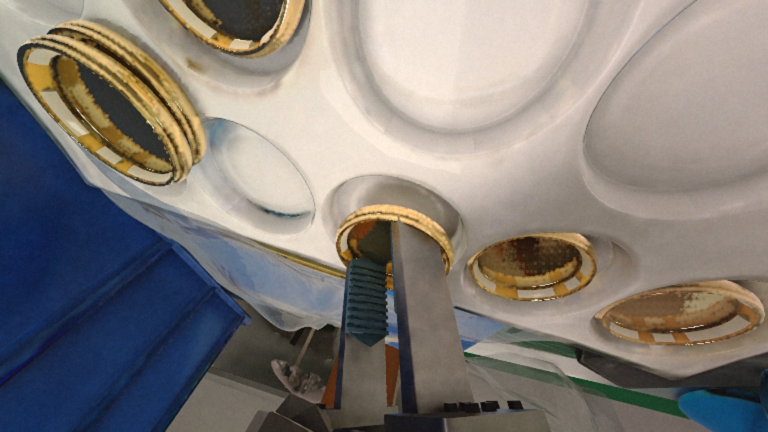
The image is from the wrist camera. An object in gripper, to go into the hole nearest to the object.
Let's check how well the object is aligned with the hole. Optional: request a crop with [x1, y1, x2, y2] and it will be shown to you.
[240, 100, 540, 400]
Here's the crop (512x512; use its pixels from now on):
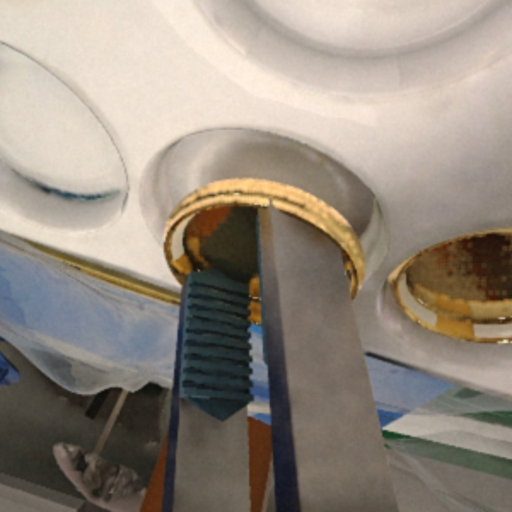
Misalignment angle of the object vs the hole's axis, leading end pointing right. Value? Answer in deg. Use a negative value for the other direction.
-1
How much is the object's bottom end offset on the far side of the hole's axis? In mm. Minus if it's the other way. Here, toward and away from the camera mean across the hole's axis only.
4
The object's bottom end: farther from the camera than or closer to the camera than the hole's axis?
Farther
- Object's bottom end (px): [263, 249]
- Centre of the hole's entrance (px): [256, 231]
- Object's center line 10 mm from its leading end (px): [257, 272]
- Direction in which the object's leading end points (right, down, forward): [0.23, -0.66, 0.71]
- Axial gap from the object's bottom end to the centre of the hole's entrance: 4 mm
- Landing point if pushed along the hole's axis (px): [265, 241]
